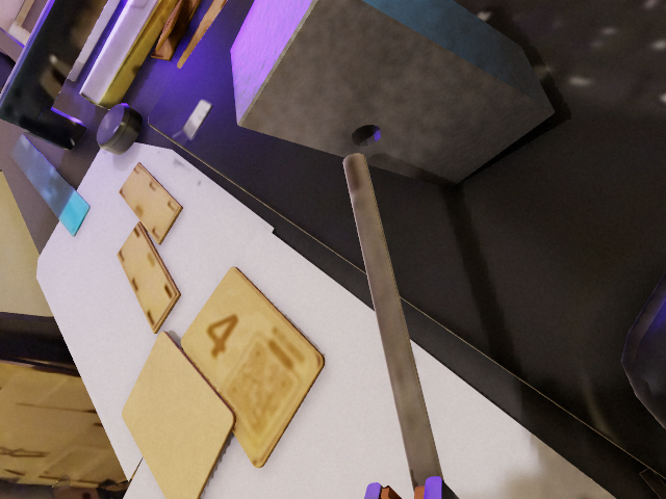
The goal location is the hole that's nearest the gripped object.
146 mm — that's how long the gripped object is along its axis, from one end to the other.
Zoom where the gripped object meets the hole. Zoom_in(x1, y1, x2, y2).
zoom_in(270, 100, 420, 250)
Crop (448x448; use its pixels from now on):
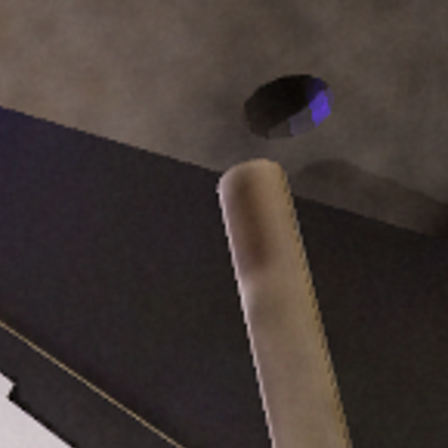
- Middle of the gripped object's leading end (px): [251, 181]
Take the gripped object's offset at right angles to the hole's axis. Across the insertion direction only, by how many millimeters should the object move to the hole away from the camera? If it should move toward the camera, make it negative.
-4.8 mm
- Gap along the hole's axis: 4.9 mm
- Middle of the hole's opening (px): [287, 107]
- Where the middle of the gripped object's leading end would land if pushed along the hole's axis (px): [243, 147]
